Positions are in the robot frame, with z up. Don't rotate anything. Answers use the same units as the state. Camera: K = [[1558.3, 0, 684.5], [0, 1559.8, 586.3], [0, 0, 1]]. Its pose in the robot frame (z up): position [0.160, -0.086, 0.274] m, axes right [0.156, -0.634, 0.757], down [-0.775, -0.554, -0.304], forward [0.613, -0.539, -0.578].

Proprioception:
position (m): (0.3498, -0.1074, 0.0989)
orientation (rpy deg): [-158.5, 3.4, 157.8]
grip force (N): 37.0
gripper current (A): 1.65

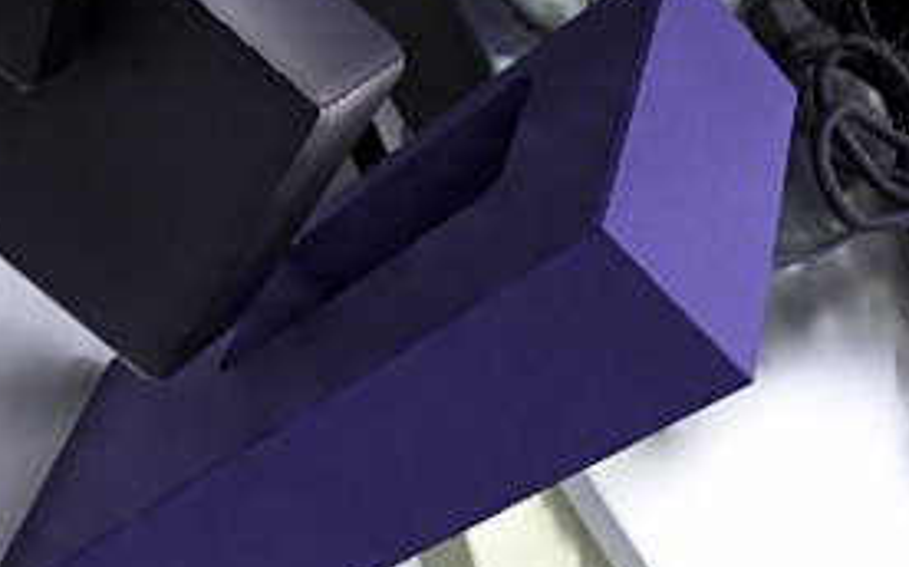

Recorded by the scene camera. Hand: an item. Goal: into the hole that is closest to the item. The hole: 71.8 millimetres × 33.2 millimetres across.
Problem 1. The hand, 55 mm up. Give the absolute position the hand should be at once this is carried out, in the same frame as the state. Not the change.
(0.3498, -0.1074, 0.1539)

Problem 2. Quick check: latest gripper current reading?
1.65 A
